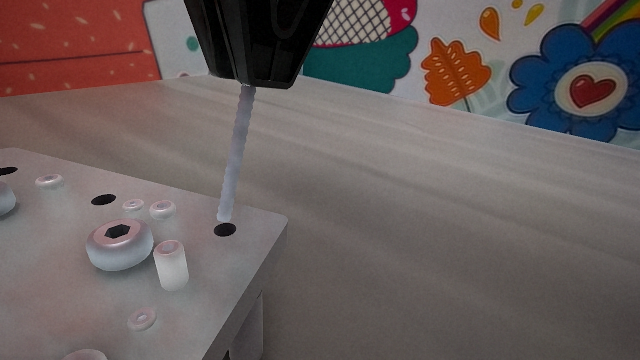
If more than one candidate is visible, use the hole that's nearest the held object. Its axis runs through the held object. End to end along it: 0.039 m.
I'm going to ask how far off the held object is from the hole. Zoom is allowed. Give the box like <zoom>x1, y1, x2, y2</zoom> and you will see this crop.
<zoom>70, 110, 290, 330</zoom>
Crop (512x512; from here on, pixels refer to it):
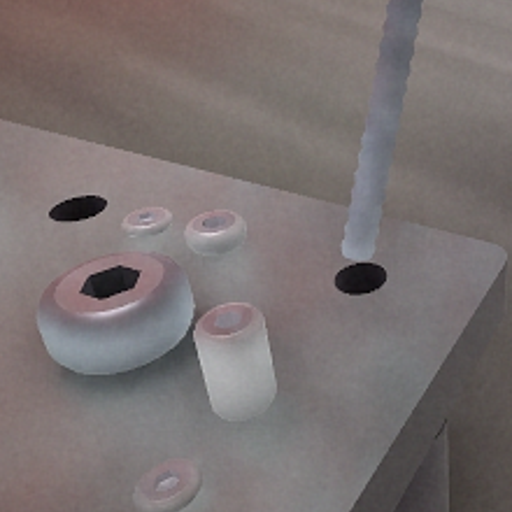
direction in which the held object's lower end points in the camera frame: [-0.23, 0.96, 0.15]
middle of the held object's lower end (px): (356, 255)
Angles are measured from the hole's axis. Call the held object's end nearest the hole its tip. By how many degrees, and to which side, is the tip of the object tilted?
15° to the left
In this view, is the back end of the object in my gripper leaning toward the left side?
No
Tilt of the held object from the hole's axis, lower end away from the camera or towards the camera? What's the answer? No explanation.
towards
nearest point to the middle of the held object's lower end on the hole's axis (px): (355, 220)
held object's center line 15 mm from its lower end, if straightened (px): (345, 125)
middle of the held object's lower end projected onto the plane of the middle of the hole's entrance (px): (362, 315)
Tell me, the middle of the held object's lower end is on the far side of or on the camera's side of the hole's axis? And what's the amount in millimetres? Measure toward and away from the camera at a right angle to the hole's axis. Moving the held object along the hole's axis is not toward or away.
6.5 mm to the camera's side
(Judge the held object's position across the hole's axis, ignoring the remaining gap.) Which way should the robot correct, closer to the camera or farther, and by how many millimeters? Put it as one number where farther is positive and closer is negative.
+6.5 mm
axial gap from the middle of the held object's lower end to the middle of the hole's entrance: 8.3 mm
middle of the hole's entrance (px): (361, 278)
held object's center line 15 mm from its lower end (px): (384, 114)
